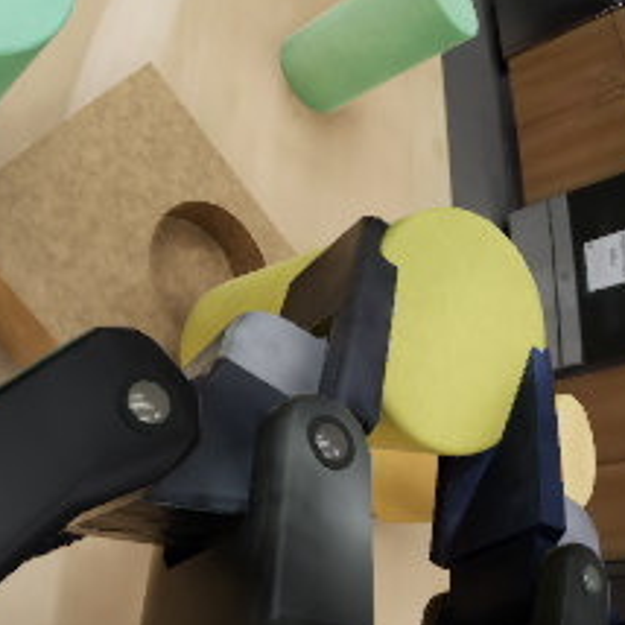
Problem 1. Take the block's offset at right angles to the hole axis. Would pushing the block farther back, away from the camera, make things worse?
No
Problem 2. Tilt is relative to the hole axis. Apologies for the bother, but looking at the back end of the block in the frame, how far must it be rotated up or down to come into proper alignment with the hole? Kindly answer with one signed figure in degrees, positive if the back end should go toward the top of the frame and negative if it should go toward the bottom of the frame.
+2°
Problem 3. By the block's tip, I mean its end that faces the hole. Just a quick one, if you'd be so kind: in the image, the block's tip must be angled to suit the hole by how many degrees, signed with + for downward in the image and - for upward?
+2°
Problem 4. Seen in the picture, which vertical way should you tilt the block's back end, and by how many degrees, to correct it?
Up, 2°
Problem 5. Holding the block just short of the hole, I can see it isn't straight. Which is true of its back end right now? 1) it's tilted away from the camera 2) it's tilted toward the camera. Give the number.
2
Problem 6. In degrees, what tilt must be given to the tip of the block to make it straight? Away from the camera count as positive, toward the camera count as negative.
-18°
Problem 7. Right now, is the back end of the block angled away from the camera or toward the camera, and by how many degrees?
Toward the camera, 18 degrees
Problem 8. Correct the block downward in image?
No
